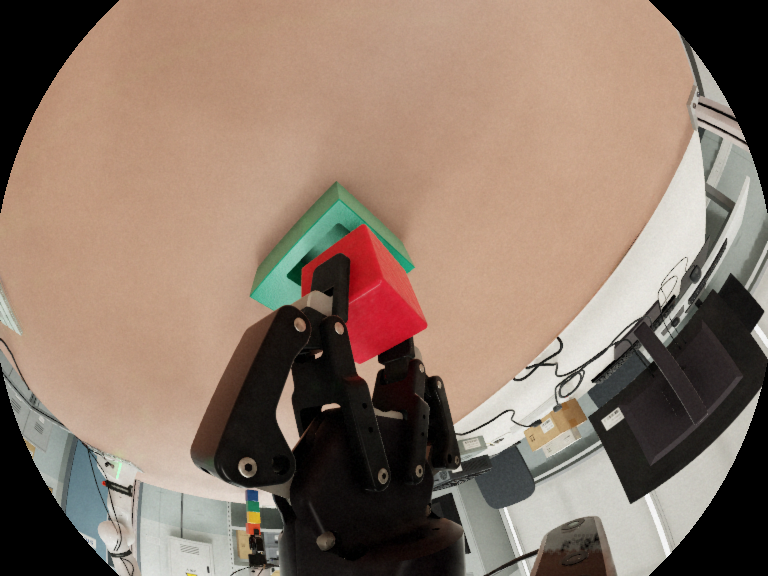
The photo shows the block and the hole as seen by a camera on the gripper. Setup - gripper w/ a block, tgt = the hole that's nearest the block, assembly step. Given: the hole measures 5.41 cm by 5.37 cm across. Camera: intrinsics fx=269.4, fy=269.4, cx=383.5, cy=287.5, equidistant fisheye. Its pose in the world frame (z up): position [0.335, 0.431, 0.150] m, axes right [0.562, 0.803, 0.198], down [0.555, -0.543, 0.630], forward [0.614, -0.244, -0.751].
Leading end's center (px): [355, 268]
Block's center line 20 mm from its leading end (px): [359, 290]
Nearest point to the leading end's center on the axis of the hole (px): [341, 282]
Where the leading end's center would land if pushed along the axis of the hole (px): [353, 259]
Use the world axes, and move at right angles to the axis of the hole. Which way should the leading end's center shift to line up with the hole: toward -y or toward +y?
-y
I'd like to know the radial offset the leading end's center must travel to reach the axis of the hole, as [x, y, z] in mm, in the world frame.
[2.3, -13.4, 0.0]
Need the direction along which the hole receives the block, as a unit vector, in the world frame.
[0.00, 0.00, -1.00]
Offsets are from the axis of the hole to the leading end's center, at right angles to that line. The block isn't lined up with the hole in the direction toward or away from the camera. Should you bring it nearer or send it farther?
Farther
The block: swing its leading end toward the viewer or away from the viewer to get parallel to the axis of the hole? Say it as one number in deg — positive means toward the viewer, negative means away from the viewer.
-4
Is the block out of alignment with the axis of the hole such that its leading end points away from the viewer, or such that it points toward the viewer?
Toward
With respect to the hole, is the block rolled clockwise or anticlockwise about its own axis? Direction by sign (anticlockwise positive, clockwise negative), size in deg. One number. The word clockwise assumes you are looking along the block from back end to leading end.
-7
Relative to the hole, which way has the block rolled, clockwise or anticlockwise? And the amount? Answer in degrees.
Clockwise, 7 degrees
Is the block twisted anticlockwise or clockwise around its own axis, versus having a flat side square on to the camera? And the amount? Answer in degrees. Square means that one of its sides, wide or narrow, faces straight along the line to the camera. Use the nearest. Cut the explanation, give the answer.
Anticlockwise, 28 degrees
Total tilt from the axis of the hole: 4 degrees
